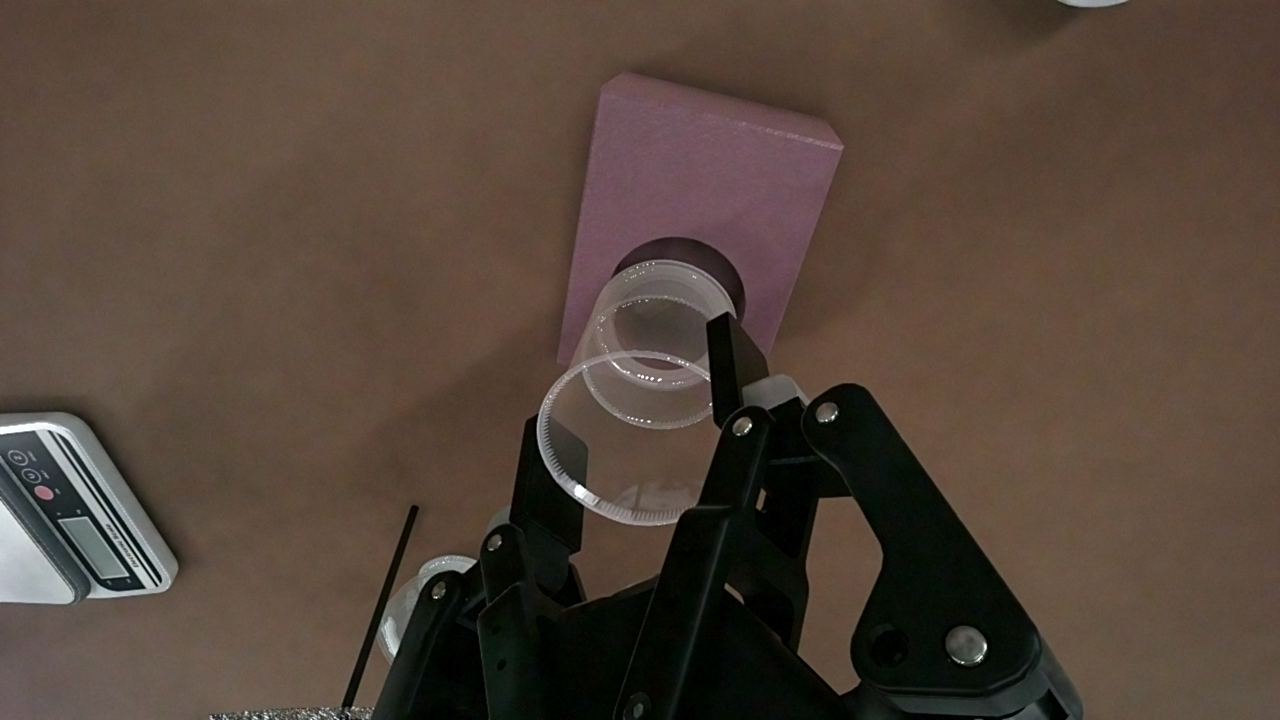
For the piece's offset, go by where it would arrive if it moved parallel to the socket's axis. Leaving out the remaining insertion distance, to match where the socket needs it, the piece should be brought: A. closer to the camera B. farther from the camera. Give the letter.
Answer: A
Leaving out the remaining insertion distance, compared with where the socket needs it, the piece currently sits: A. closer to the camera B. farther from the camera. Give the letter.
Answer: B
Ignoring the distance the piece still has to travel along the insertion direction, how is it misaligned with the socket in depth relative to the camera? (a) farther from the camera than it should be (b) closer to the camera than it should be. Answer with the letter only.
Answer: a
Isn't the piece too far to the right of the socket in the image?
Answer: No
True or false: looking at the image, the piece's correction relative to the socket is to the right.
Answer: True
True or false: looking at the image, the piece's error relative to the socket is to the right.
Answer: False
